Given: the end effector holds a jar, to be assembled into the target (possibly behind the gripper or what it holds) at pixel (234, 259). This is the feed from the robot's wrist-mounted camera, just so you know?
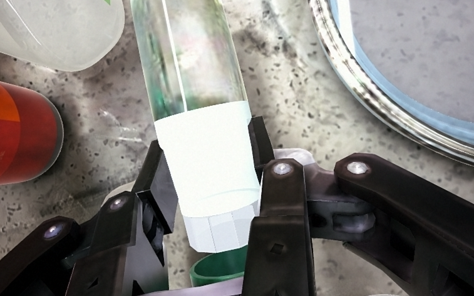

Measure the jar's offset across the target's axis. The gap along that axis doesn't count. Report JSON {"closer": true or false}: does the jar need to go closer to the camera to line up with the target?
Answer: {"closer": false}
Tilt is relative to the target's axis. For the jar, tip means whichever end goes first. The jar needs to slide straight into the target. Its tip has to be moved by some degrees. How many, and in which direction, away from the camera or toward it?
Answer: 9 degrees, toward the camera.
